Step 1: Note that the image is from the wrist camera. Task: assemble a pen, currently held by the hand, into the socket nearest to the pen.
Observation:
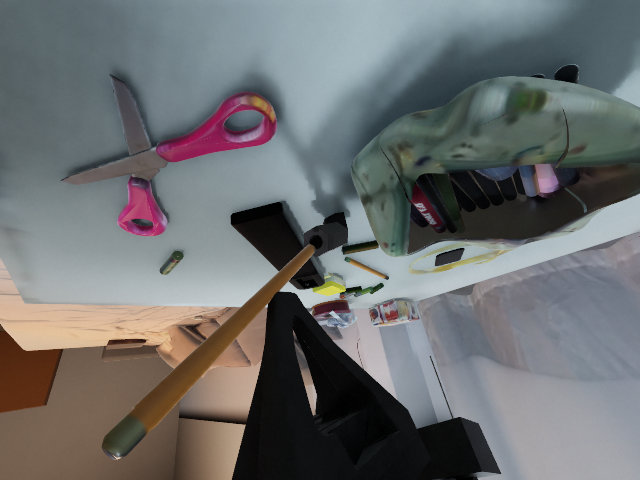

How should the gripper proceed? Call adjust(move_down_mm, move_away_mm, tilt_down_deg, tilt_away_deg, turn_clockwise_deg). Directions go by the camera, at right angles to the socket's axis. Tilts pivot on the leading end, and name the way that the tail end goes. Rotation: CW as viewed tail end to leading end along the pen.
adjust(-3.7, 0.3, -12, 5, 0)

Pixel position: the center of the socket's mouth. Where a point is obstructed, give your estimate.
(315, 241)

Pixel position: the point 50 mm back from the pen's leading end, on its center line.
(280, 279)

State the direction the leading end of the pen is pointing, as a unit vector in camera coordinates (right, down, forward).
[0.30, -0.30, 0.91]

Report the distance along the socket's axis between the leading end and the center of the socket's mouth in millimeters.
10.6 mm

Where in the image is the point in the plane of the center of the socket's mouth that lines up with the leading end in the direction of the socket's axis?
(317, 246)
